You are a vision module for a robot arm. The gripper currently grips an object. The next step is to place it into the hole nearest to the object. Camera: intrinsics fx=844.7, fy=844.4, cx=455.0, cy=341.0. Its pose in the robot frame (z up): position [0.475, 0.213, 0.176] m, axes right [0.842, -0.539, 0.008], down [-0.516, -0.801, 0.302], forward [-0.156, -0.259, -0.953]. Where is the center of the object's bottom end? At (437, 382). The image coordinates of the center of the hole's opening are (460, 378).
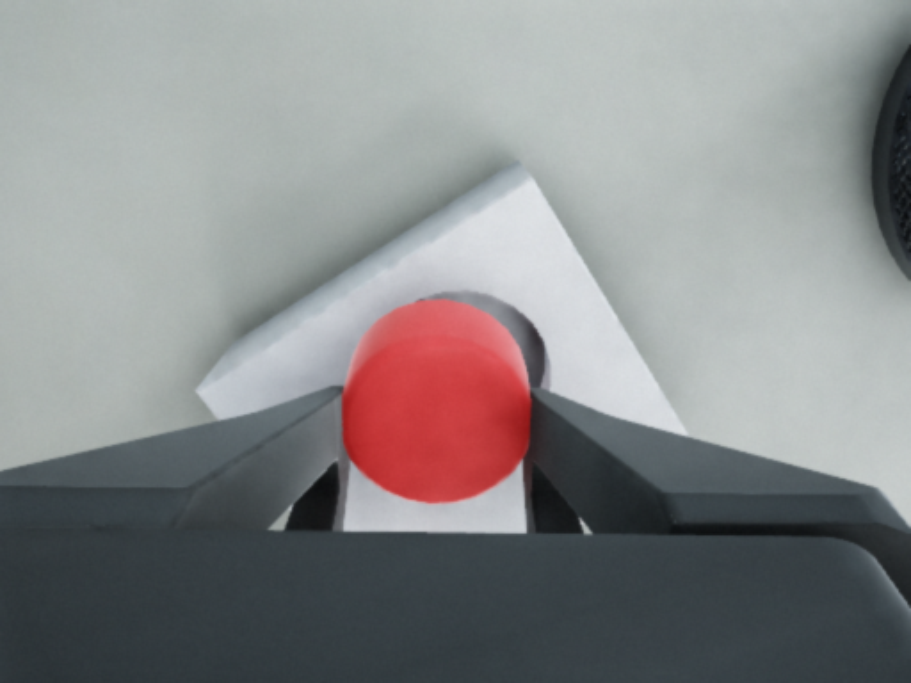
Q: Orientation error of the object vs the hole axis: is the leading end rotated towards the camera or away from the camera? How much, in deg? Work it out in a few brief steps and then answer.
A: If it were straight, the object would be seen about 20° from end-on
It's seen about 27° from end-on
Its tail end leans 27 - 20 = 7° away from the camera, so its leading end points towards the camera
Answer: towards, 7°
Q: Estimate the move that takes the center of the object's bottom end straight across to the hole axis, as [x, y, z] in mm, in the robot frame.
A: [1.5, -5.1, 0.0]
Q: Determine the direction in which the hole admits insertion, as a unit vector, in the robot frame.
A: [0.00, 0.00, -1.00]
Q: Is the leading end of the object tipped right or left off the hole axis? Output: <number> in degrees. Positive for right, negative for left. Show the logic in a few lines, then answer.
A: Leading end at (437, 382)
10 mm back along its center line: (436, 410)
If it were straight, that would be at (437, 404)
The difference has a component of 0.5 px left
At about 6.28 px/mm, that's 0.5 / 6.28 = 0.1 mm
Its tail end leans asin(0.1 / 10) = 1° that way, so its leading end points right
Answer: 1
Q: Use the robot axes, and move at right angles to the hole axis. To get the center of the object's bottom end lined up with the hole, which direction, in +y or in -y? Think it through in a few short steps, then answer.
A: Move right ≈ 3.9 mm, along [0.84, -0.54, 0.00]
Move away from the camera ≈ 3.5 mm, along [-0.54, -0.84, 0.00]
y: 3.9 × -0.54 + 3.5 × -0.84 = -5.0 mm
Answer: -y
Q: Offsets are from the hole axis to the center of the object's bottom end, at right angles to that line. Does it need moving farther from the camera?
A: Yes.
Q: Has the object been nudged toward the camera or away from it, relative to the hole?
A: Toward it
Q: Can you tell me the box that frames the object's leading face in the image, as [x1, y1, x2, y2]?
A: [348, 299, 526, 458]
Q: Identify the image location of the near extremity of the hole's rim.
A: (460, 290)
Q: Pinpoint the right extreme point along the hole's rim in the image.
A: (551, 378)
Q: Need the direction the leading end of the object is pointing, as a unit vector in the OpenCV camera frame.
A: [0.00, -0.40, 0.91]
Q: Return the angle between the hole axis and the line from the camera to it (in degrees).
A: 20°
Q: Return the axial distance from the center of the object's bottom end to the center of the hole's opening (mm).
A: 11.2 mm
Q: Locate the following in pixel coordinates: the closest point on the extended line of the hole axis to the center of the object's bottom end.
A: (461, 401)
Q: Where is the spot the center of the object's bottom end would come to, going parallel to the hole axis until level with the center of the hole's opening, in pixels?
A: (438, 361)
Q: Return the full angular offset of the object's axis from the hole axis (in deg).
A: 6°
